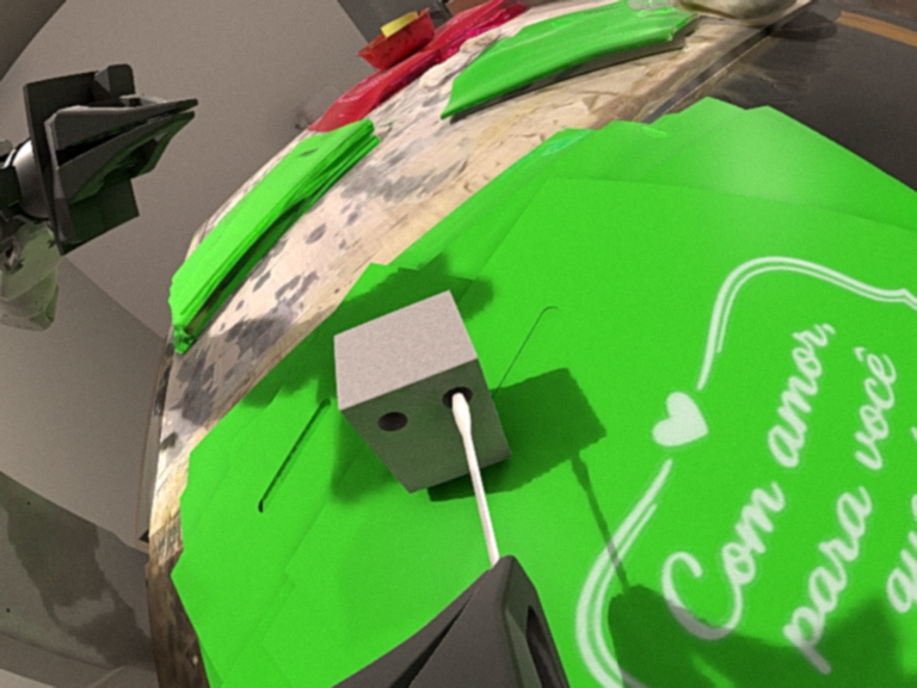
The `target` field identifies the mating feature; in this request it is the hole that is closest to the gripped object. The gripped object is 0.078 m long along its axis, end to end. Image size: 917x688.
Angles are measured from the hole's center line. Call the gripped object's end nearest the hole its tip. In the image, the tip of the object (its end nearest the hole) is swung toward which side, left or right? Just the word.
right
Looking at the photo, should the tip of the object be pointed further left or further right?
It should be pointed further left.
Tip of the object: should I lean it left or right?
Left.
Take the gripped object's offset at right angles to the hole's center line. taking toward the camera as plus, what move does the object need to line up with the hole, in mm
-4 mm
